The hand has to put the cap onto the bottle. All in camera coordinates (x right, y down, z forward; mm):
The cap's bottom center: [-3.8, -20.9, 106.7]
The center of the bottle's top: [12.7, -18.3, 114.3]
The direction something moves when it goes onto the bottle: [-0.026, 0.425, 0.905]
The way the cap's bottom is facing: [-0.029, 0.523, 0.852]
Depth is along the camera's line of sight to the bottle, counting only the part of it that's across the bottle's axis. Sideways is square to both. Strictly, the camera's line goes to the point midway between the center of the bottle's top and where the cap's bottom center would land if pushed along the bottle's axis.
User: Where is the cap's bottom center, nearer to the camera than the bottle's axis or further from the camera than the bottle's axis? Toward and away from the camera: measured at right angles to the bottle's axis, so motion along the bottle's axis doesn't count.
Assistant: nearer
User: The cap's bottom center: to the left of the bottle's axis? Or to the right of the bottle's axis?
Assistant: left
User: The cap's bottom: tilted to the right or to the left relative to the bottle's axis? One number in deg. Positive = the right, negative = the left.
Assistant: 0
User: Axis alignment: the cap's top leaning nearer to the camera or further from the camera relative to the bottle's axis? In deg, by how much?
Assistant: further, 6 degrees
